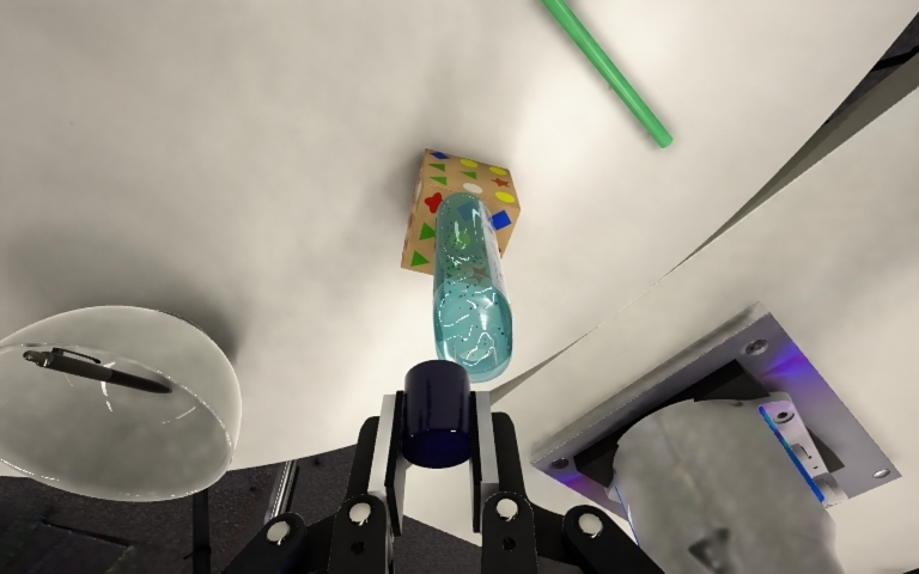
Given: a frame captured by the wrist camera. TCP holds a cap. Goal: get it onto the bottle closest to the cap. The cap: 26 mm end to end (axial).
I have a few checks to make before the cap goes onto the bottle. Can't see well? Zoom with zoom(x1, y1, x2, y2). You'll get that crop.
zoom(340, 270, 550, 480)
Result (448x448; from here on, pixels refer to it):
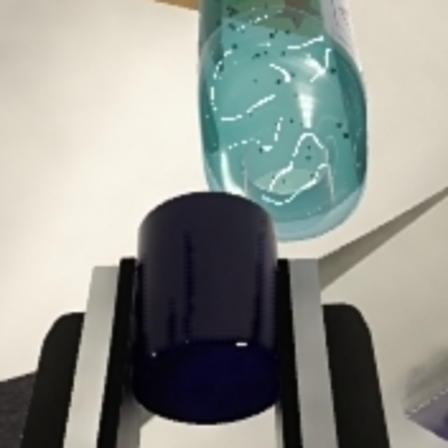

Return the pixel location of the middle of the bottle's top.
(283, 160)

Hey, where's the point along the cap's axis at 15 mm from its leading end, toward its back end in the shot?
(209, 316)

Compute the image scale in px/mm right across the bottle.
5.7

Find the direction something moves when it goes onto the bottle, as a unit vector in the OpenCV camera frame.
[-0.04, -0.58, 0.81]

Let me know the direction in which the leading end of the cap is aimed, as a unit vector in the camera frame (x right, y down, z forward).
[-0.06, -0.65, 0.76]

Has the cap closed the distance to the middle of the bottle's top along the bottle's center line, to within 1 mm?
No

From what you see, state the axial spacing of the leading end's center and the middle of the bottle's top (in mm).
17.3

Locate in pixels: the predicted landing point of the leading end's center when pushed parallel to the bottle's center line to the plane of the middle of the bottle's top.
(206, 161)

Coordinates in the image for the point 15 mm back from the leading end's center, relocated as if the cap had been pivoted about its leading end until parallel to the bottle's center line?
(207, 310)

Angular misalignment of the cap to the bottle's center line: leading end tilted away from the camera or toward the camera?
Toward
